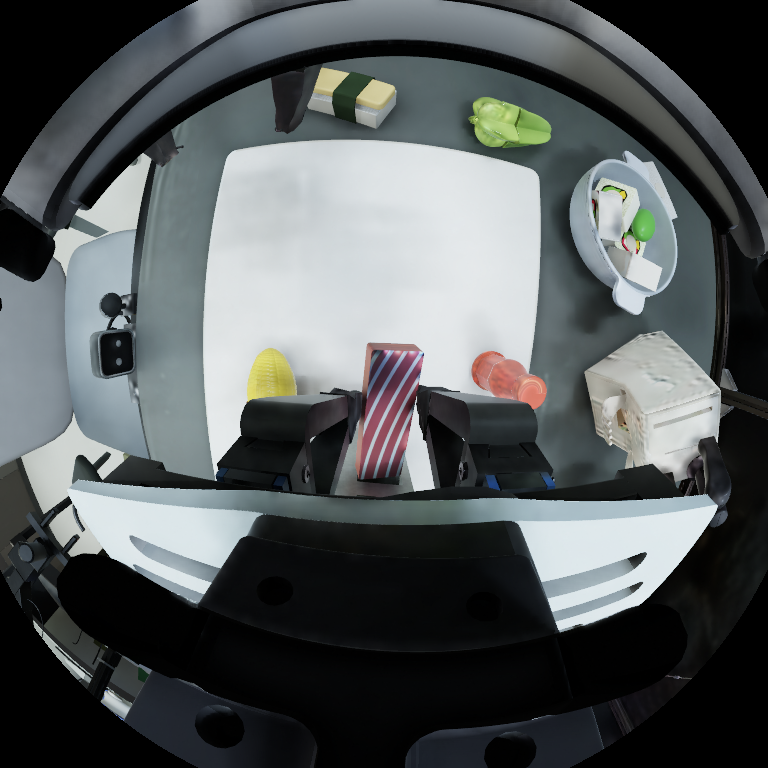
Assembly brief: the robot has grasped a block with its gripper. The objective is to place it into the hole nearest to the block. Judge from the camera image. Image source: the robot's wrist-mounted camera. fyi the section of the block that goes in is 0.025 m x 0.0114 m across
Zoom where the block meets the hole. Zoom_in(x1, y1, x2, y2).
zoom_in(300, 330, 520, 550)
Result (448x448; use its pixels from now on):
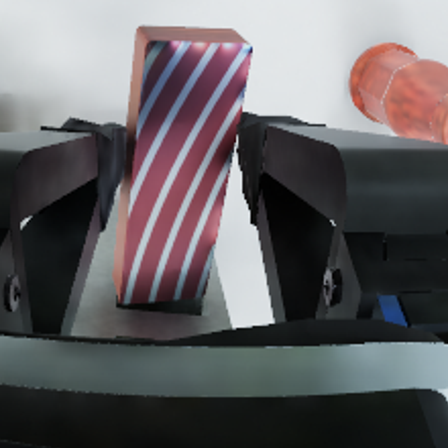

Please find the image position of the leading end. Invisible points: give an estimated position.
(158, 288)

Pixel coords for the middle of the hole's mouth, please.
(162, 301)

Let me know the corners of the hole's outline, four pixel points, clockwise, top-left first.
(117, 285), (205, 293), (209, 316), (115, 308)

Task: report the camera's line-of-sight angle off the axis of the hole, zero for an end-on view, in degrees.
59

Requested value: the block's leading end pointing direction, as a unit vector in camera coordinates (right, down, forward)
[-0.12, 0.90, 0.42]

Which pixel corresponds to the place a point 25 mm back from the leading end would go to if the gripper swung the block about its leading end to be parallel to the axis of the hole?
(169, 209)

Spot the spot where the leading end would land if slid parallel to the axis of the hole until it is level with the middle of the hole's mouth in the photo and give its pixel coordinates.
(157, 295)

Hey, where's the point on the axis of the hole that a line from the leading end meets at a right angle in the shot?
(163, 294)

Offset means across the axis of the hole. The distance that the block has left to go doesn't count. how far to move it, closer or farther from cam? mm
closer, 2.6 mm

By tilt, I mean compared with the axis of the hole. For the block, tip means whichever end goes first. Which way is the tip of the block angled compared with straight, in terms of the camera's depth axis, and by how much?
Away from the camera, 12°

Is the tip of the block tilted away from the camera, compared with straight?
Yes

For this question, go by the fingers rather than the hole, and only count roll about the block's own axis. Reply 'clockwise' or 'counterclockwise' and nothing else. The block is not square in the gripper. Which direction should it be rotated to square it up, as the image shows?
clockwise

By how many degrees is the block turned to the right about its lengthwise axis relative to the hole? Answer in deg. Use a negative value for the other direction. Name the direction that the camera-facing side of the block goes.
+14

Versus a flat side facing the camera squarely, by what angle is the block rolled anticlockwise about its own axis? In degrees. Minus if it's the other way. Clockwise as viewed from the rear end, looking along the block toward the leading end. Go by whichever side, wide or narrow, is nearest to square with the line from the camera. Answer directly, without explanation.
+19
